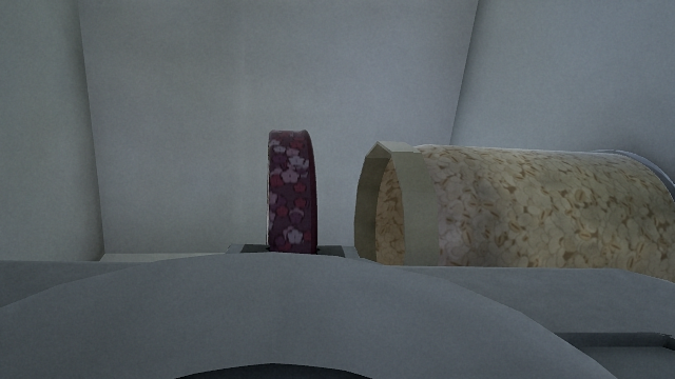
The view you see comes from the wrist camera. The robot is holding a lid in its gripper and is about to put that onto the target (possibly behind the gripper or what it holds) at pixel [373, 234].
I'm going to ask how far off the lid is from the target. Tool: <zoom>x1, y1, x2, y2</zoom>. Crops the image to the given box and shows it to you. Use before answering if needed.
<zoom>190, 0, 540, 350</zoom>
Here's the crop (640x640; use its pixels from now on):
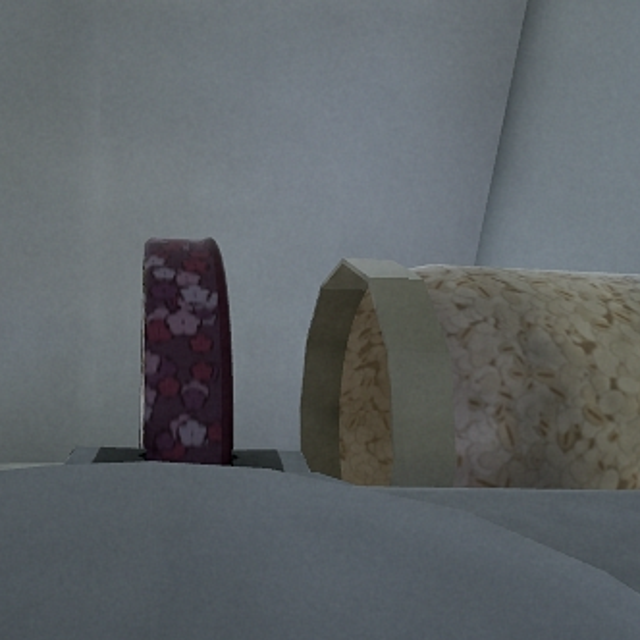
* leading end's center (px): [209, 430]
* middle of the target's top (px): [335, 430]
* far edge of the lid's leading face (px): [194, 430]
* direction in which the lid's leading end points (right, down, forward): [0.98, 0.02, 0.18]
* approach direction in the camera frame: [0.98, 0.03, 0.19]
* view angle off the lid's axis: 84.4 degrees
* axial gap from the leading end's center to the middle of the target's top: 0.035 m
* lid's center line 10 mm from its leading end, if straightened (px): [172, 430]
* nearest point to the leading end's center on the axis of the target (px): [209, 428]
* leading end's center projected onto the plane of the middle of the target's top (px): [335, 432]
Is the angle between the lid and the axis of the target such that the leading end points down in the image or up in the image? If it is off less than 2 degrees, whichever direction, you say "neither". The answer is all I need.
neither
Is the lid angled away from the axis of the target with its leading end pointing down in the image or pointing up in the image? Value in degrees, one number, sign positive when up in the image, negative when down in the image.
0.8
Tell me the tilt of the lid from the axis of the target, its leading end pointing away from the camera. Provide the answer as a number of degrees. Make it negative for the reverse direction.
-0.7
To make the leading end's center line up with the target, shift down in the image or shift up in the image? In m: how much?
0.001 m up
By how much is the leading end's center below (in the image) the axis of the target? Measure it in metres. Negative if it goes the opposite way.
0.001
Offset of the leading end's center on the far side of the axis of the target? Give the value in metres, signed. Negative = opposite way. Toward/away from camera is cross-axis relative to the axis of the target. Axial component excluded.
0.000
